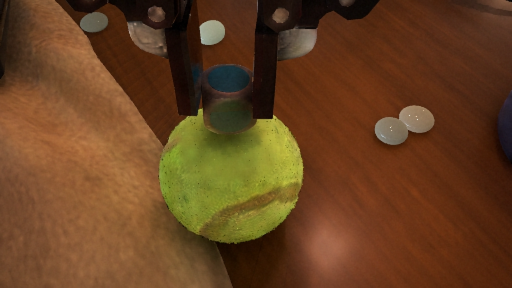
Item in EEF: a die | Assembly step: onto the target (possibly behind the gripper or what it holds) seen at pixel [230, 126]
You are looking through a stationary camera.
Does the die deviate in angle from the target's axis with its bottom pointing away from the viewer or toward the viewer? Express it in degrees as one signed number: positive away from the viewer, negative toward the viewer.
0

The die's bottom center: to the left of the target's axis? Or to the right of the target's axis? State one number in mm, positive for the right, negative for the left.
-1
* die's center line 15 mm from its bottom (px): (227, 90)
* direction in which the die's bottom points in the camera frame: [-0.01, 0.63, 0.78]
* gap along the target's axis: 5 mm
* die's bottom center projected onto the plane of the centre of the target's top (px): (228, 126)
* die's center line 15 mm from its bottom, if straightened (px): (228, 90)
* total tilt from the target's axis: 1°
